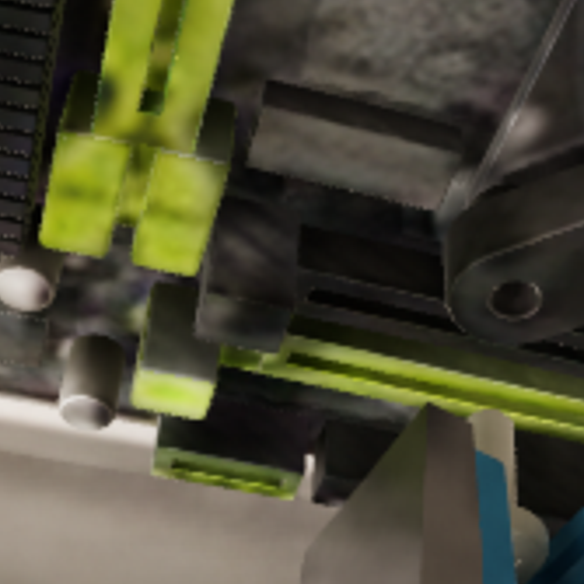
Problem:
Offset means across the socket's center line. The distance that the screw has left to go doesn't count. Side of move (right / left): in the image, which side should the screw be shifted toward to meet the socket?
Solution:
Right
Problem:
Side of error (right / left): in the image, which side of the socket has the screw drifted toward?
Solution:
Left
